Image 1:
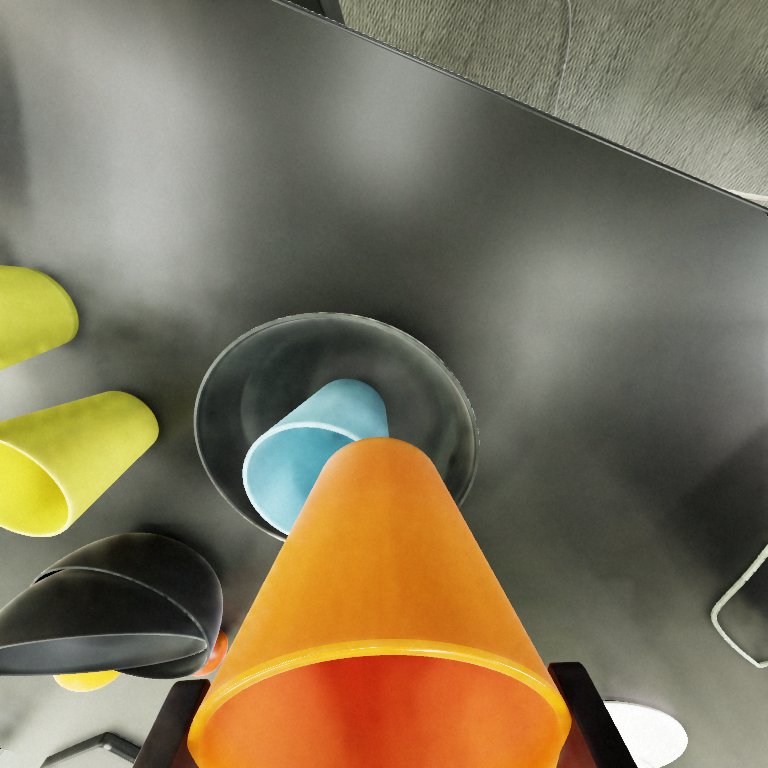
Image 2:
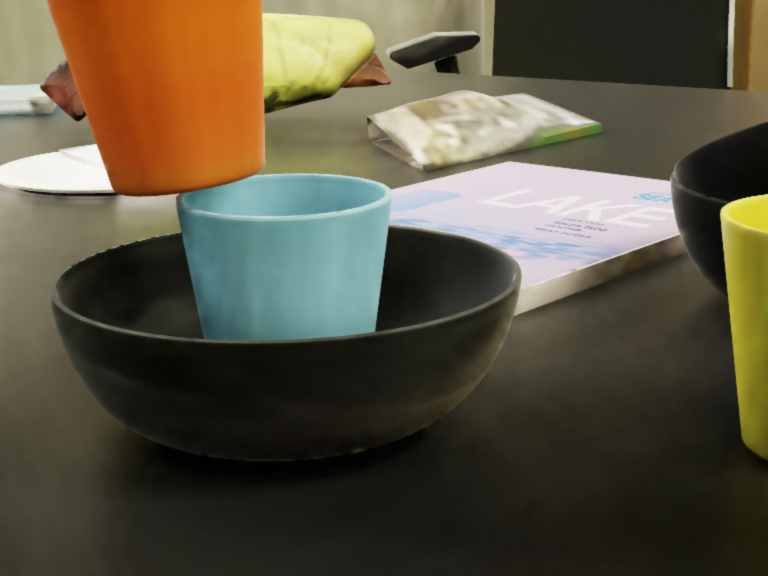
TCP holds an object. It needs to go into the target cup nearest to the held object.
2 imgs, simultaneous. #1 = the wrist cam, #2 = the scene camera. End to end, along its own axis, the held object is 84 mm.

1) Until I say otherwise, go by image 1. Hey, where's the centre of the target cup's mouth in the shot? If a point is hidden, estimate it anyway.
x=317, y=490
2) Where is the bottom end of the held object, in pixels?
x=379, y=486
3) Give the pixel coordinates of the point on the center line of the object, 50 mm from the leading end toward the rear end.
x=380, y=596
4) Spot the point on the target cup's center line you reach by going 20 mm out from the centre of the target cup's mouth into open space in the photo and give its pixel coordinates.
x=304, y=522
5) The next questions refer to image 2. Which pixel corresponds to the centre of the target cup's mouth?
x=284, y=193
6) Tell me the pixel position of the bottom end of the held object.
x=189, y=179
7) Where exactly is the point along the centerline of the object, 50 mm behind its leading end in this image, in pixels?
x=164, y=39
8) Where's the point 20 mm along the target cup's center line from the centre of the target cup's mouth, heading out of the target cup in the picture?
x=282, y=138
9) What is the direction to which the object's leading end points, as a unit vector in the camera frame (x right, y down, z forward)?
[0.14, 0.96, 0.26]
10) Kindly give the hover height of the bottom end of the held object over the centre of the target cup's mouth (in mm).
5.9 mm
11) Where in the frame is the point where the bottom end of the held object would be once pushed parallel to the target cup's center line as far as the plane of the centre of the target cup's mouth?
x=190, y=196
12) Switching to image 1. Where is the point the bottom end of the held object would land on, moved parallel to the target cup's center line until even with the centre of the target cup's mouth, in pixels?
x=380, y=477
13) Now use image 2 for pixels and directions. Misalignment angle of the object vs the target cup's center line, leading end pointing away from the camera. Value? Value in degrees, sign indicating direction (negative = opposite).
-1
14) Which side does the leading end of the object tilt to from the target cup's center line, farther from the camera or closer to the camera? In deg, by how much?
closer, 1°
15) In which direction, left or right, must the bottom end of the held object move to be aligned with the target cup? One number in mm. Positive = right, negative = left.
33.5
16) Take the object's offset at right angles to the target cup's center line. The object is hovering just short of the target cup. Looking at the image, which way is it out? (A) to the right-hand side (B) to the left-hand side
B
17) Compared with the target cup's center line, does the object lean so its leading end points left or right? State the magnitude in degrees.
right, 7°
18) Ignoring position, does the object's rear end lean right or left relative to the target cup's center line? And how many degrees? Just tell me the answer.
left, 7°
